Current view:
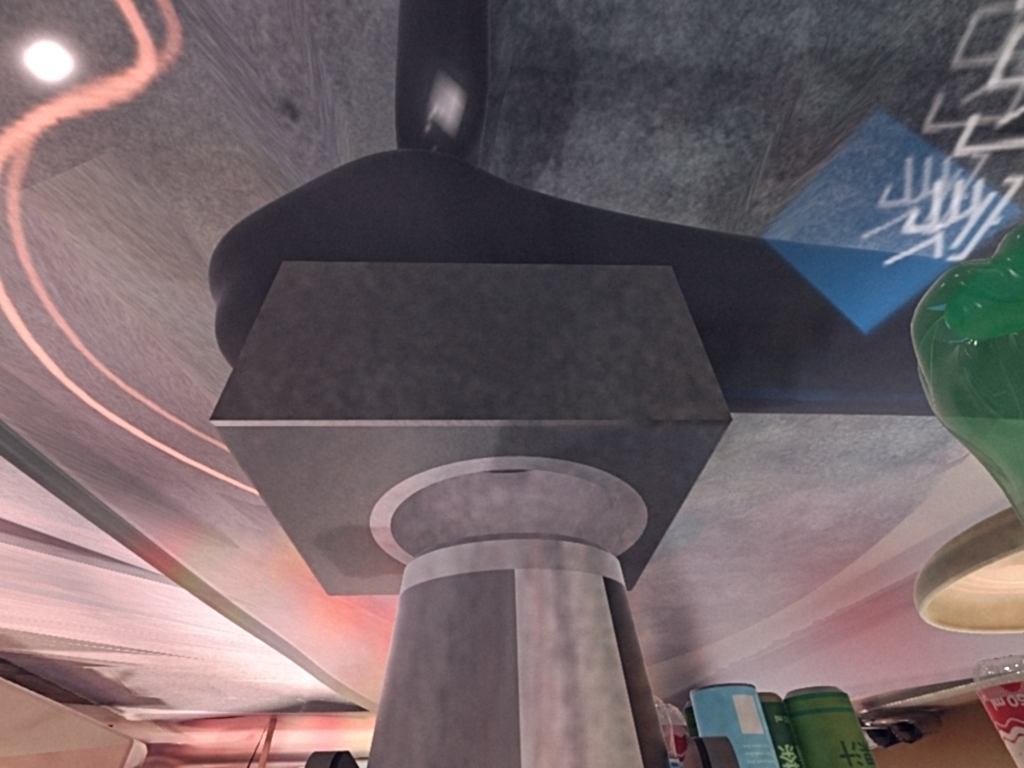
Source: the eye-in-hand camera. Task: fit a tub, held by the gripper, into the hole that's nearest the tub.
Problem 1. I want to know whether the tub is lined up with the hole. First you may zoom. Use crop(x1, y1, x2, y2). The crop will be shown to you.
crop(230, 268, 730, 768)
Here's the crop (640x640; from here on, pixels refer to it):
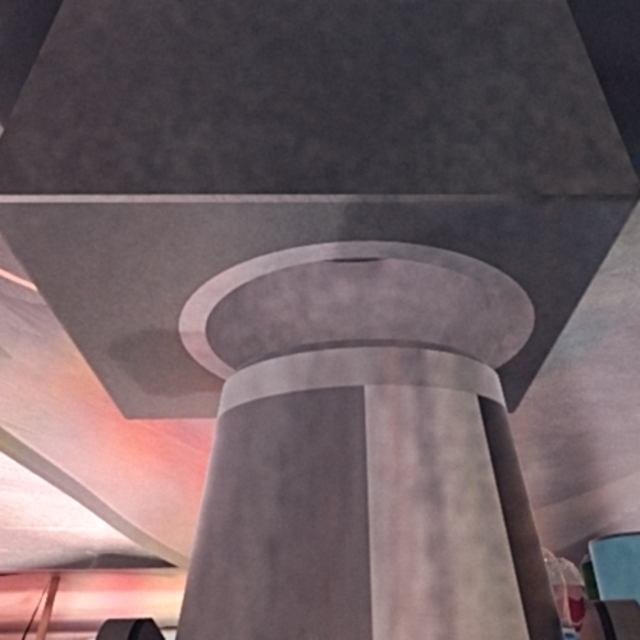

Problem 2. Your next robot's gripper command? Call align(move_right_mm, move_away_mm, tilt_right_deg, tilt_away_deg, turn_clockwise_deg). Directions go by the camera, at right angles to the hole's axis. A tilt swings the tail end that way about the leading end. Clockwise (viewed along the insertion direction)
align(-0.4, -0.7, 0, -7, 0)
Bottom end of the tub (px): [361, 380]
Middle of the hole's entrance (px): [357, 338]
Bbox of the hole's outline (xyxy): [205, 257, 508, 394]
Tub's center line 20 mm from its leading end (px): [364, 498]
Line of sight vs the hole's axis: 65°
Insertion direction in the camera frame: [-0.03, -0.75, 0.66]
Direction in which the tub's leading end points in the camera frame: [-0.03, -0.82, 0.57]
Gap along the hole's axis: 8.4 mm
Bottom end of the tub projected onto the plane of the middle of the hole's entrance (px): [359, 339]
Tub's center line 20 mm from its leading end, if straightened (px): [364, 495]
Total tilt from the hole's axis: 7°
